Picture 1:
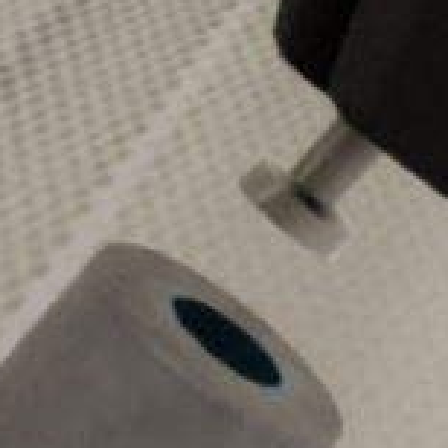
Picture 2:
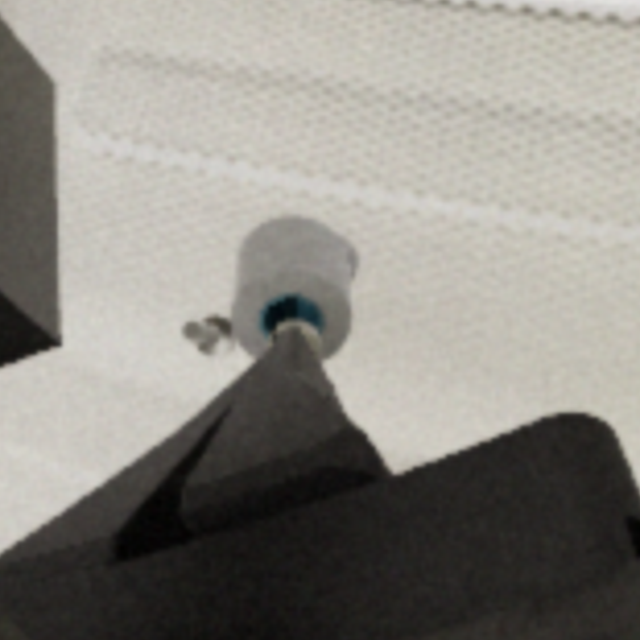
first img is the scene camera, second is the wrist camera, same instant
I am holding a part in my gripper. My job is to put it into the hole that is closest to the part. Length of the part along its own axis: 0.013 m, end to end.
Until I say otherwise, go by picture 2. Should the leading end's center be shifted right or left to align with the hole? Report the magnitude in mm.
Left, 0.7 mm

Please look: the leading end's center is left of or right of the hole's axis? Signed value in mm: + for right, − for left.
0.7

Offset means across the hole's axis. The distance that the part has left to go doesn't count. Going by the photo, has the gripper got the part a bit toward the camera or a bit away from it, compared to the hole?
A bit toward the camera, 2.7 mm.

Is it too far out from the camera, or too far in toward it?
Too far in toward the camera, 2.7 mm.

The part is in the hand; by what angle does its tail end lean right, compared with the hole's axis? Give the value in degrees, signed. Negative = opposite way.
0

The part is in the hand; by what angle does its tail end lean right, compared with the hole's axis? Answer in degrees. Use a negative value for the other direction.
0
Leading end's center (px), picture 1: [287, 218]
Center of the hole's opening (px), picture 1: [228, 341]
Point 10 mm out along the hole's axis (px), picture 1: [312, 247]
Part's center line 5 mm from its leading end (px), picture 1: [329, 169]
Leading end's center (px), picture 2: [295, 341]
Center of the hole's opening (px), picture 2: [291, 321]
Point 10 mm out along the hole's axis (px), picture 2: [290, 352]
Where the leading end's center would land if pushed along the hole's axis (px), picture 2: [295, 309]
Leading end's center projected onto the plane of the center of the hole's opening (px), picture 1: [199, 317]
